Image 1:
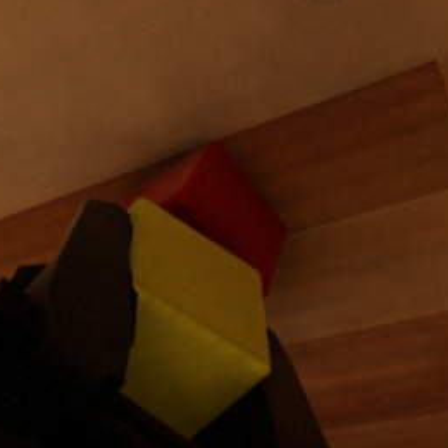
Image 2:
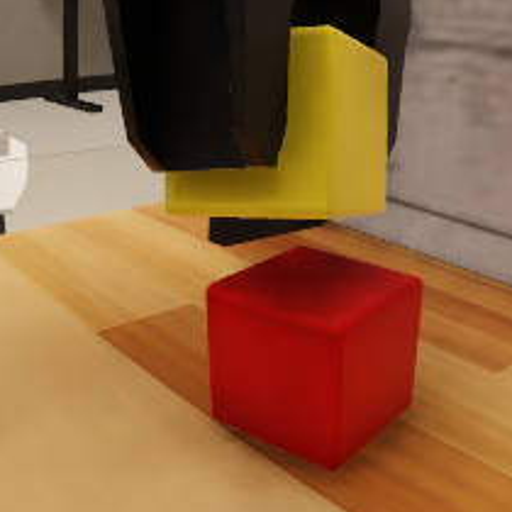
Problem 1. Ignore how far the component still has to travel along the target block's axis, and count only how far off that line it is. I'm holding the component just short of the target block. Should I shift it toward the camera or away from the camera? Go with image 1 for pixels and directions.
I should shift it away from the camera.
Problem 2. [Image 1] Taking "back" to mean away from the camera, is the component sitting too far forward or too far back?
too far forward
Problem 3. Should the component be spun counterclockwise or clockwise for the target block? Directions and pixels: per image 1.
Clockwise
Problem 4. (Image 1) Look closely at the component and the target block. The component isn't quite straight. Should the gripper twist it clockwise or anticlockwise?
clockwise
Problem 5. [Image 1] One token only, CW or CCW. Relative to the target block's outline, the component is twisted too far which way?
CCW
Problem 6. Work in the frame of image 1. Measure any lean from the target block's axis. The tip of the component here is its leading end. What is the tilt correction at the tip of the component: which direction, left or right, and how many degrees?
Right, 14°
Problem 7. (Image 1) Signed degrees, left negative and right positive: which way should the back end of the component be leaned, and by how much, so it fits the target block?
-14°
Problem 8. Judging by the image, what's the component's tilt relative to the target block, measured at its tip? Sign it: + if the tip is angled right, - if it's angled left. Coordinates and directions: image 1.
-14°
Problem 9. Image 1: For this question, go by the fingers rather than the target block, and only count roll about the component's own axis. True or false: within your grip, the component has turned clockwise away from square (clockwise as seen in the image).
False
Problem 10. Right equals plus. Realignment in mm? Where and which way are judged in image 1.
2.8 mm
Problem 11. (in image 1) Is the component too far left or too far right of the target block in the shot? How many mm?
Left, 2.8 mm
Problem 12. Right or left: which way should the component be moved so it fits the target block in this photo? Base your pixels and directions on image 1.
right
